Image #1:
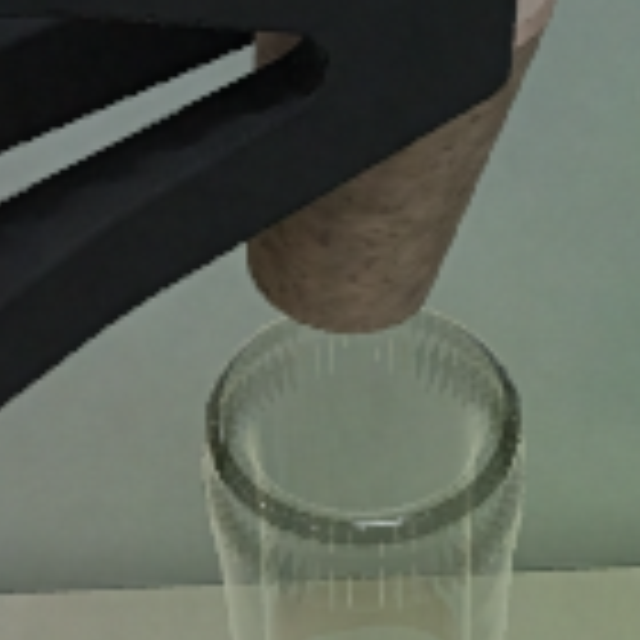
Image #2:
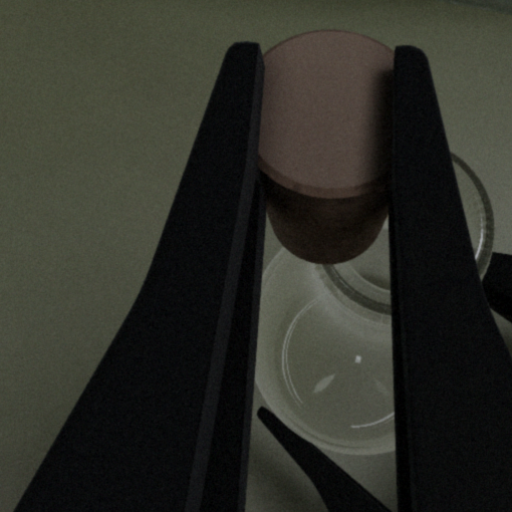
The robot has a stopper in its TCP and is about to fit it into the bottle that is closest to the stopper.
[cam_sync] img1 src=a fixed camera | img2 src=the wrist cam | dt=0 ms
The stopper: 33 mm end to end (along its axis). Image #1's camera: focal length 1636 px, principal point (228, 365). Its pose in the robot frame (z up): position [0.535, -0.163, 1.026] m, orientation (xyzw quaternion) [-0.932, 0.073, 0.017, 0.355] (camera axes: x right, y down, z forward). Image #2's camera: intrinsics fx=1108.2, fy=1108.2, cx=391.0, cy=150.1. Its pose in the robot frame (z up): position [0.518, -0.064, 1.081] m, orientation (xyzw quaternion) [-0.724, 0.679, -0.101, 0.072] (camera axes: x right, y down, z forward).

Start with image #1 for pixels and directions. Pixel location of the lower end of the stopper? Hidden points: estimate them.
(338, 272)
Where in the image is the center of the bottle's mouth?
(362, 406)
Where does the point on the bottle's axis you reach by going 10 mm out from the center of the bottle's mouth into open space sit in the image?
(359, 329)
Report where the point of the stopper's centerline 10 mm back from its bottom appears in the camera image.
(356, 189)
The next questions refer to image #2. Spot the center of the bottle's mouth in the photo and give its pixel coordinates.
(404, 223)
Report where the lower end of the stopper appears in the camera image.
(326, 212)
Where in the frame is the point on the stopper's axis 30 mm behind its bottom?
(331, 120)
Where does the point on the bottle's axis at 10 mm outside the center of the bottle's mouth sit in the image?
(409, 211)
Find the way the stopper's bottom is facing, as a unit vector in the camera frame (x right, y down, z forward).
[-0.07, 0.43, 0.90]
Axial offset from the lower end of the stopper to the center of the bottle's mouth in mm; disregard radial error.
5.0 mm
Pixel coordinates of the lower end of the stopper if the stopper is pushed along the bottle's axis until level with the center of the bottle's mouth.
(327, 218)
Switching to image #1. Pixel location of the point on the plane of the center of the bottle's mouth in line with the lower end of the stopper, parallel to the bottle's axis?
(339, 310)
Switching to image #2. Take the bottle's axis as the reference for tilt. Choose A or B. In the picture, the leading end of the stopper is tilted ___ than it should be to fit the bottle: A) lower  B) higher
A
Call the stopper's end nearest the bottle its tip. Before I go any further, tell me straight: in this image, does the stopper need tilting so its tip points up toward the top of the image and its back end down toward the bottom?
Yes
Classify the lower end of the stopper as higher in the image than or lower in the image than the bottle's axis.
higher
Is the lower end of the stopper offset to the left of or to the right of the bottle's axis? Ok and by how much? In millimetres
left, 11.7 mm
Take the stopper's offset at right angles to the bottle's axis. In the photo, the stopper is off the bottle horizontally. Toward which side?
The left side
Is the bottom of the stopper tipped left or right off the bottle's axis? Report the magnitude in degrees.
left, 1.3 degrees
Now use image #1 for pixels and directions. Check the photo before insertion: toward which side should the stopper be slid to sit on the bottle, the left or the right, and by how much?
The right, 1.7 mm
